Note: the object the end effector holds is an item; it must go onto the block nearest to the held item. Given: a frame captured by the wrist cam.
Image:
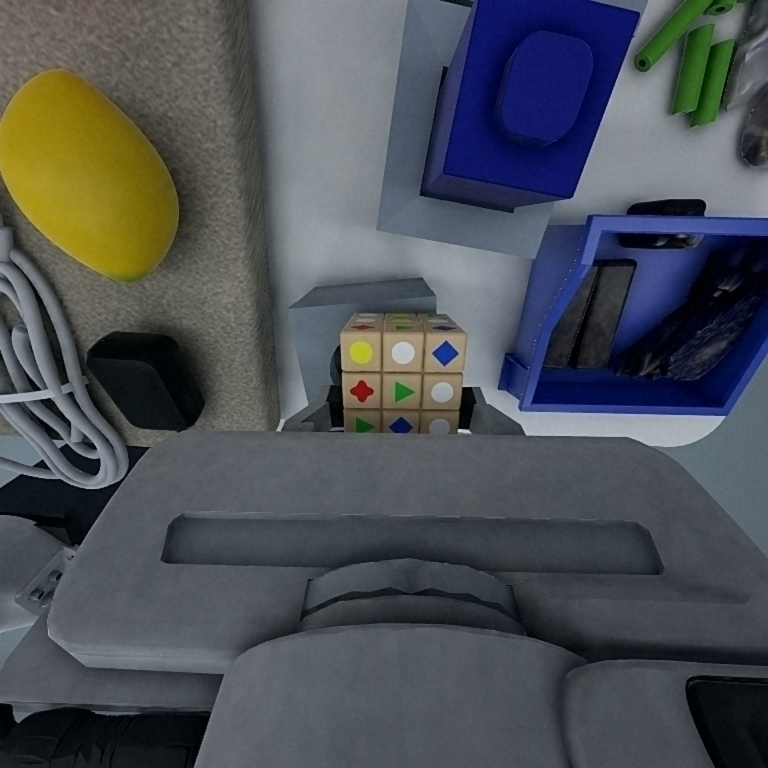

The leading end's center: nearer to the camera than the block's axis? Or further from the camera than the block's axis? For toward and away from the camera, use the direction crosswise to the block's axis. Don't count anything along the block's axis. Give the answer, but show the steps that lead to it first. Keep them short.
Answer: Leading end at (399,357), block at (368,371)
Gap along the axis ≈ 4.2 mm
Pushed straight on, it lands at (399,355)
Its miss has a component of 16.6 px nearer to the camera
Scale that way ≈ 1.4 px/mm
Offset = 16.6 / 1.4 = 11.9 mm
So: nearer

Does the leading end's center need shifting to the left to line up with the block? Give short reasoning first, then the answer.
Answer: Leading end at (399,357), block at (368,371)
Gap along the axis ≈ 4.2 mm
Pushed straight on, it lands at (399,355)
Its miss has a component of 29.7 px to the right
Scale that way ≈ 1.51 px/mm
Offset = 29.7 / 1.51 = 19.7 mm
So: yes

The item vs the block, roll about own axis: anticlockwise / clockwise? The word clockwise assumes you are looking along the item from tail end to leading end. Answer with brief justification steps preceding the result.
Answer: Across its leading end, its midline runs from (355,357) to (443,358)
Matched to the block, that would run from (355,361) to (443,354)
So it's rolled about 5° clockwise
So: clockwise

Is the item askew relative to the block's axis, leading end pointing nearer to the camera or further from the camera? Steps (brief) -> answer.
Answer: Leading end at (399,357)
50 mm back along its center line: (401,386)
If it were straight, that would be at (402,394)
The difference has a component of 8.3 px nearer to the camera
At about 1.78 px/mm, that's 8.3 / 1.78 = 4.7 mm
Its tail end leans asin(4.7 / 50) = 5° that way, so its leading end points further from the camera
So: further

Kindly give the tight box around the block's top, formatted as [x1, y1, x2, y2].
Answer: [286, 295, 438, 432]

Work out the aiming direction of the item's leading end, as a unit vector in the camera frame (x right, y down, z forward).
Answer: [0.02, -0.36, 0.93]

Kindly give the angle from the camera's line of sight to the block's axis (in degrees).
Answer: 24°
